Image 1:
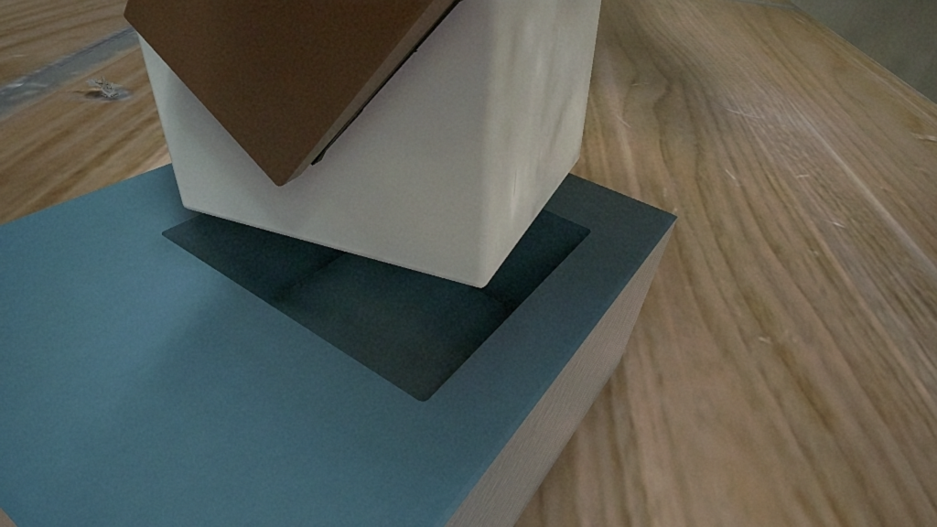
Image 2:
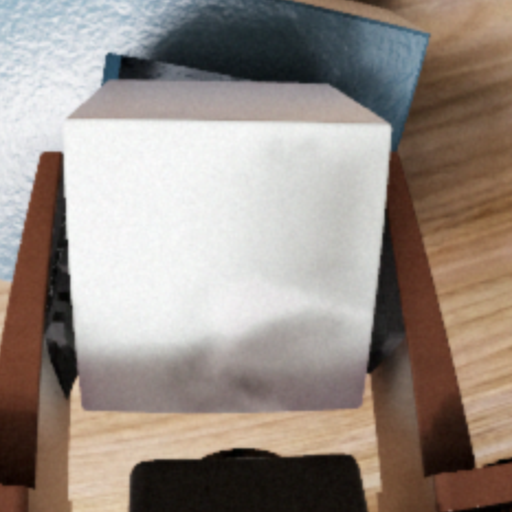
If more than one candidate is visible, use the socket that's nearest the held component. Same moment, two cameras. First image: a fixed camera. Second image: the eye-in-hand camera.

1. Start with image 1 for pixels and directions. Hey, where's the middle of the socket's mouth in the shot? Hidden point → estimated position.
(392, 231)
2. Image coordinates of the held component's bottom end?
(402, 181)
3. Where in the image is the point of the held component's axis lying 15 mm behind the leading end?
(399, 101)
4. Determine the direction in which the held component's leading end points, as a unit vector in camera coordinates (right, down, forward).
[-0.03, 0.84, 0.54]
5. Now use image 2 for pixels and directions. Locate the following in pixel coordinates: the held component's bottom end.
(216, 193)
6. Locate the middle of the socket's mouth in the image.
(197, 184)
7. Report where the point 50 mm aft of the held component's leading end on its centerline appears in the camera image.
(225, 279)
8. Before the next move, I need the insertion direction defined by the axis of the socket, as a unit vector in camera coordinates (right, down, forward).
[-0.02, -0.35, 0.94]
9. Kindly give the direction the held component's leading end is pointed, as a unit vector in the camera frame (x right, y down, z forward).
[-0.08, -0.24, 0.97]
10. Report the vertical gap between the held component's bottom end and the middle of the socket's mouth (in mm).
8 mm
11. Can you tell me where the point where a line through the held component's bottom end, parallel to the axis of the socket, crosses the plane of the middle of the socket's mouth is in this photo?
(217, 181)
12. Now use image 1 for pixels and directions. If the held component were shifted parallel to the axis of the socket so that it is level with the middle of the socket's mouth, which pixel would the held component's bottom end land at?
(400, 217)
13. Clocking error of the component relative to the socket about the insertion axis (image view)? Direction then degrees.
CCW 10 deg
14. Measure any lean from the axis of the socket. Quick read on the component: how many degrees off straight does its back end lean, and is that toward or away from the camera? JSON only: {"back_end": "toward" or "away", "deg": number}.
{"back_end": "away", "deg": 6}
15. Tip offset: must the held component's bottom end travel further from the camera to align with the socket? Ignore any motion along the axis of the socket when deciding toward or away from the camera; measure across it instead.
No
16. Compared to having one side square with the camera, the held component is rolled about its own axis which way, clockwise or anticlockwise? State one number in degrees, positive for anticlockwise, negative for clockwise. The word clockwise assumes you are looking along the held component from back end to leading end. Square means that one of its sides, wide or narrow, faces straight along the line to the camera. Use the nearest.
-30
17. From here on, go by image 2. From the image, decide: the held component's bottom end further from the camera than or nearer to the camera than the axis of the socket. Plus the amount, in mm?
Nearer, 1 mm
